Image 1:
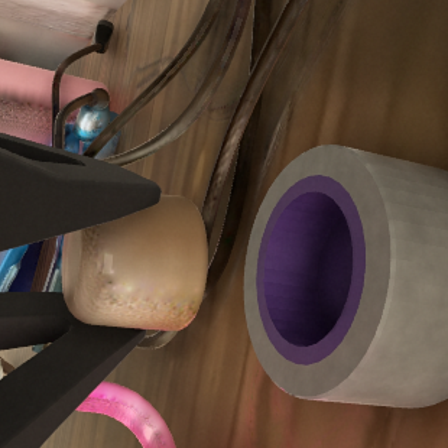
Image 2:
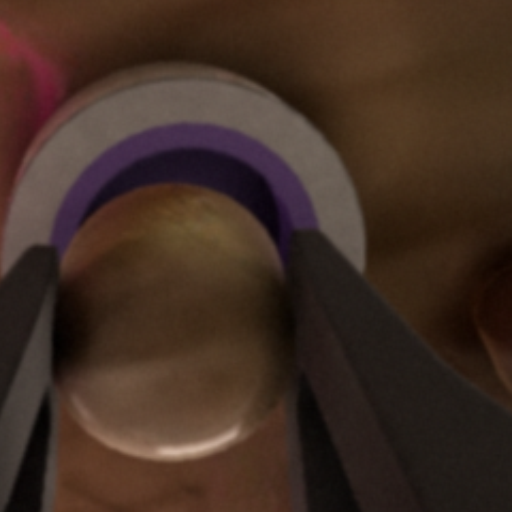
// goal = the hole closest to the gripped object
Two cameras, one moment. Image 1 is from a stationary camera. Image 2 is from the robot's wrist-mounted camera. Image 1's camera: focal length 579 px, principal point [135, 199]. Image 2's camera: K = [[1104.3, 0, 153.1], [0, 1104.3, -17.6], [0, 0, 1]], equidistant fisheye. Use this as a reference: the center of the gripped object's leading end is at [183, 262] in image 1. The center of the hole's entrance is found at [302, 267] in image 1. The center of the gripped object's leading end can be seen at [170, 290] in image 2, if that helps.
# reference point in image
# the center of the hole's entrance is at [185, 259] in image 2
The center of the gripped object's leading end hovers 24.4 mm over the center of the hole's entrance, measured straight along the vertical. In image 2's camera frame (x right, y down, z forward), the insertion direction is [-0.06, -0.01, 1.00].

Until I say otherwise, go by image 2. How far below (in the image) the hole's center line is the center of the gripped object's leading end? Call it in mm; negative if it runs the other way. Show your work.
Leading end at [170, 290], hole at [185, 259]
Gap along the axis ≈ 24.4 mm
Pushed straight in, it lands at [157, 240]
Its miss has a component of 19.8 px up in the image
Scale that way ≈ 6.99 px/mm
Offset = 19.8 / 6.99 = 2.8 mm
=> -2.8

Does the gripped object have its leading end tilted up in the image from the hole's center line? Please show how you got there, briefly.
Leading end at [170, 290]
20 mm back along its center line: [171, 355]
If it were straight, that would be at [184, 347]
The difference has a component of 8.1 px down in the image
At about 9.44 px/mm, that's 8.1 / 9.44 = 0.9 mm
Its rear end leans asin(0.9 / 20) = 3° that way, so its leading end points up in the image
=> yes

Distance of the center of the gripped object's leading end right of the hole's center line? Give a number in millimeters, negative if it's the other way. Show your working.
Leading end at [170, 290], hole at [185, 259]
Gap along the axis ≈ 24.4 mm
Pushed straight in, it lands at [157, 240]
Its miss has a component of 28.6 px left
Scale that way ≈ 7.27 px/mm
Offset = 28.6 / 7.27 = 3.9 mm
=> -3.9
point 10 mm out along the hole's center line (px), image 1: [259, 260]
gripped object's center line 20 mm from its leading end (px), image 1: [85, 256]
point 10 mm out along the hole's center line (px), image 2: [192, 279]
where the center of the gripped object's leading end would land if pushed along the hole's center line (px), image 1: [290, 278]
